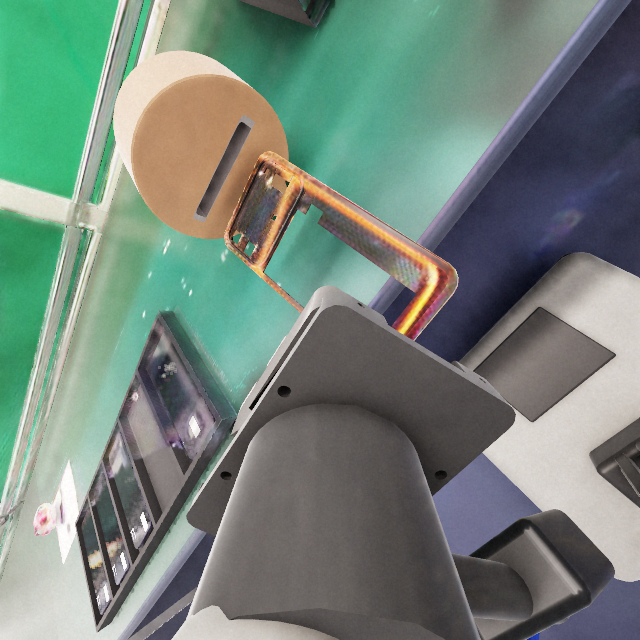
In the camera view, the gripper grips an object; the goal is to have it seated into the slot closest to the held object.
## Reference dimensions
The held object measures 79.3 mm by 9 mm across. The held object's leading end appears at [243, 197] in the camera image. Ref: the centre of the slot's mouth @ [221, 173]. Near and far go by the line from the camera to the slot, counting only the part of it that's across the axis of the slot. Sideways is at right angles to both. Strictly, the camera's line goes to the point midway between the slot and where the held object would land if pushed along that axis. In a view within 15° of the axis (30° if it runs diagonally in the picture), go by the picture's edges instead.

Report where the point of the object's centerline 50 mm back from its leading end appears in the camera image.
[285, 230]

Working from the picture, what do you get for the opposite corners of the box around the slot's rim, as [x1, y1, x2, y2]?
[194, 120, 251, 217]

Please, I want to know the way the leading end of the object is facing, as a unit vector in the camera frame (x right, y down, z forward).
[-0.70, -0.62, 0.35]

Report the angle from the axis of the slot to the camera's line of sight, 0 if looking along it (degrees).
32 deg

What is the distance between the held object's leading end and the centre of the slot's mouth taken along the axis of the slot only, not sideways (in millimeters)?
28.9 mm

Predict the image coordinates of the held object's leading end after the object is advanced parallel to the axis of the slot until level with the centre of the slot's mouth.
[228, 179]

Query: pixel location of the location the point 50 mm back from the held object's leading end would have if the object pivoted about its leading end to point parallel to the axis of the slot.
[274, 234]

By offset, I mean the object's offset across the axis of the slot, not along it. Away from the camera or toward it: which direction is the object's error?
Away from the camera.

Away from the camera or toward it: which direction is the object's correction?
Toward the camera.

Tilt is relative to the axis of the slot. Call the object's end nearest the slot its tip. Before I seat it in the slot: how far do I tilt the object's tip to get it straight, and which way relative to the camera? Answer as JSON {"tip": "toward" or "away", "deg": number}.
{"tip": "away", "deg": 6}

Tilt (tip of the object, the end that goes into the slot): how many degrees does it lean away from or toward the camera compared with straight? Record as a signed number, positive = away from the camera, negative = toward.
-6°

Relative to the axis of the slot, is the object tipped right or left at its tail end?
right

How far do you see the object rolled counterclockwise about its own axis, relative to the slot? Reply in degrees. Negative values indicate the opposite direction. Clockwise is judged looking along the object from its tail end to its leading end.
-1

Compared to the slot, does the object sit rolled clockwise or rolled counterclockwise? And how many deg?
clockwise, 1 deg
